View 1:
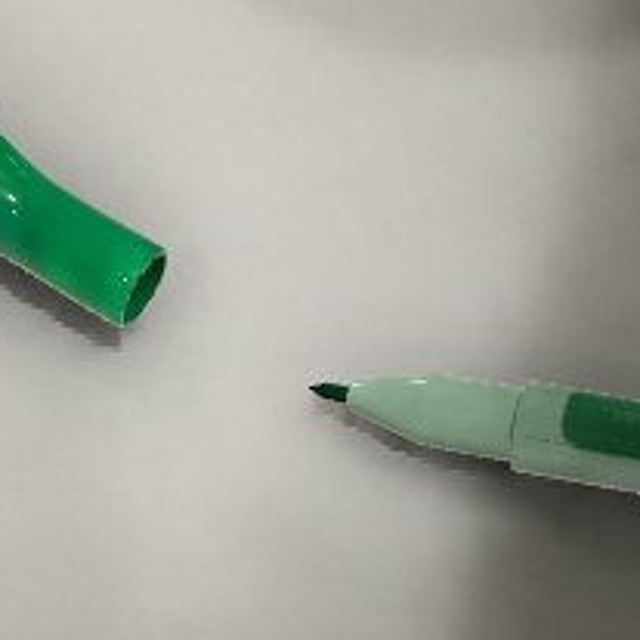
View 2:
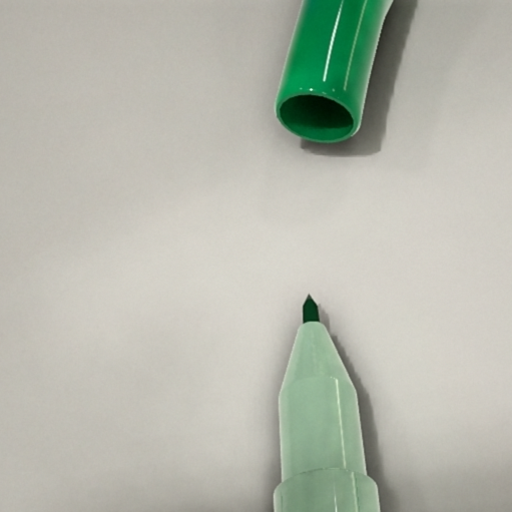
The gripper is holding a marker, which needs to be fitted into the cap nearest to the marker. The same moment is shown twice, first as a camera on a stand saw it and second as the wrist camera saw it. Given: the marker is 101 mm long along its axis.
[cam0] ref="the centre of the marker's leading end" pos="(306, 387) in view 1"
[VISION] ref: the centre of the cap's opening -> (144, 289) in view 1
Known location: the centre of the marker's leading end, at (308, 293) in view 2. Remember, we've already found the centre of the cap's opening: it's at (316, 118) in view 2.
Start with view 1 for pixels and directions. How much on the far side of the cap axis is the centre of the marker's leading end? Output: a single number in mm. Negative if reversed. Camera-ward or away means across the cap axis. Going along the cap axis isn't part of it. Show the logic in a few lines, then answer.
View 1: leading end at (306, 387), cap at (144, 289)
View 2: leading end at (308, 293), cap at (316, 118)
Let g be the gap along the axis, d the offset away from view 1's camera, and s the offset downward in view 1
s ≈ 0.4 mm
In view 1 it looks 21.5 mm out along the axis: 0.97 g + 0.25 d = 21.5
In view 2 it looks 3.5 mm across the axis (right is positive): 0.75 d - 0.66 s = 3.5
Solving: g = 20.9 mm, d = 5.0 mm
Final answer: +5.0

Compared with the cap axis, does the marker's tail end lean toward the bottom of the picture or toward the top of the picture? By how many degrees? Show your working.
Leading end at (306, 387)
30 mm back along its center line: (566, 433)
If it were straight, that would be at (534, 518)
The difference has a component of 89.7 px toward the top of the picture
At about 8.94 px/mm, that's 89.7 / 8.94 = 10.0 mm
Its tail end leans asin(10.0 / 30) = 19° that way, so its leading end points toward the bottom of the picture
Final answer: up, 19°

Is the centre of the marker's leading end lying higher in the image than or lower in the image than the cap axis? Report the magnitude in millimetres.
lower, 0.4 mm
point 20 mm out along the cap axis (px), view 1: (293, 375)
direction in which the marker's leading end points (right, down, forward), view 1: [-0.95, -0.16, 0.29]
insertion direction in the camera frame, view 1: [-0.83, -0.48, 0.30]
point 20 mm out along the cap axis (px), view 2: (283, 265)
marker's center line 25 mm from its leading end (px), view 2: (325, 492)
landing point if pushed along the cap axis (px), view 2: (340, 141)
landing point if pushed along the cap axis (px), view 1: (151, 298)

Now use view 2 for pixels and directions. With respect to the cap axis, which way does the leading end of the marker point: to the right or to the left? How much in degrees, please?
left, 13°

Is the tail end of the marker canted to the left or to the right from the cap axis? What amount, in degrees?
right, 13°
